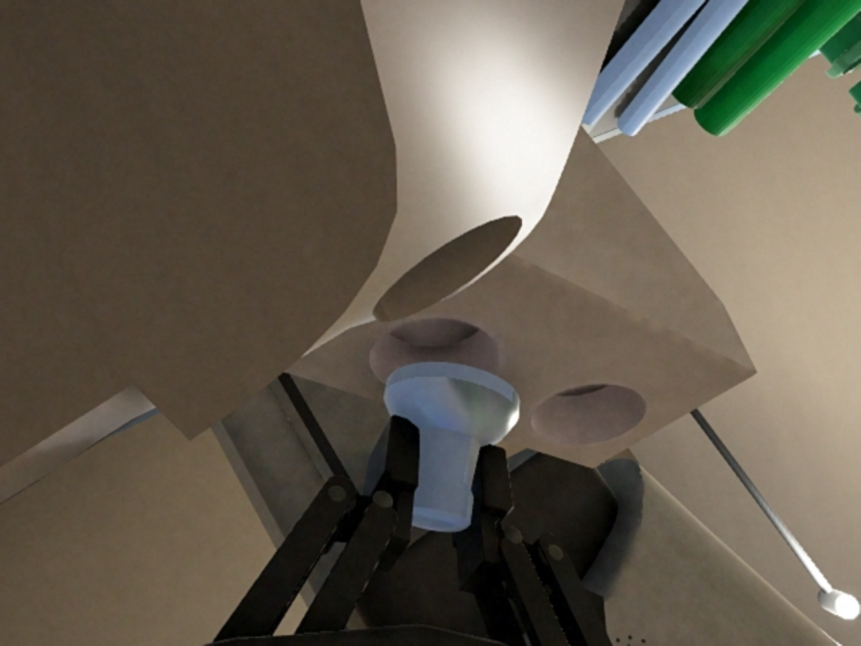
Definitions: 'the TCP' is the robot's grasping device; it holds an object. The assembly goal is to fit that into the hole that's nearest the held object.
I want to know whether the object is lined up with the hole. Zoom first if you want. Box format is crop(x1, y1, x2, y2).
crop(250, 230, 590, 570)
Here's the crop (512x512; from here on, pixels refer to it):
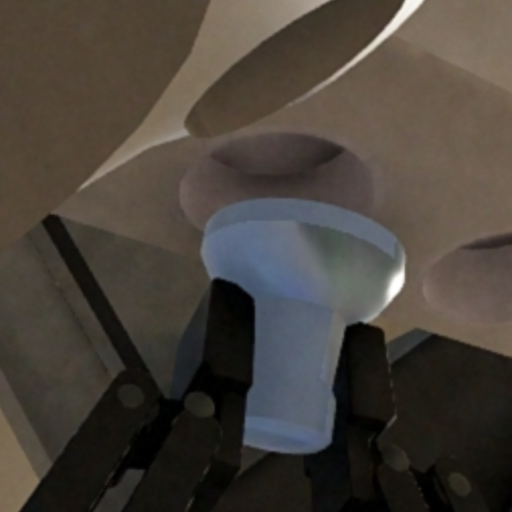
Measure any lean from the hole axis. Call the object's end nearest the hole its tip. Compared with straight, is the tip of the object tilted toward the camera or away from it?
The tip is tilted 8.4° toward the camera.
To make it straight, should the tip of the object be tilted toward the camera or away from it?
The tip should be tilted 8.4° away from the camera.
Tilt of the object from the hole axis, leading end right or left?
Right
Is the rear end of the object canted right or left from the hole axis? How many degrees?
10.7° left
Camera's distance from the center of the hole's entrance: 15.7 cm
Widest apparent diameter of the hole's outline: 195 px
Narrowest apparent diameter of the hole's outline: 119 px
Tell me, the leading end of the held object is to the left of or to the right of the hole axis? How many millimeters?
4 mm right
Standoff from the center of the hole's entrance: 11 mm
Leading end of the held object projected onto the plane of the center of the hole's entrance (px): (301, 196)
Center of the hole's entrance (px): (277, 197)
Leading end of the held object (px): (304, 248)
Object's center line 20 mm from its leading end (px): (286, 358)
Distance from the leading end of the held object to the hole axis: 4 mm
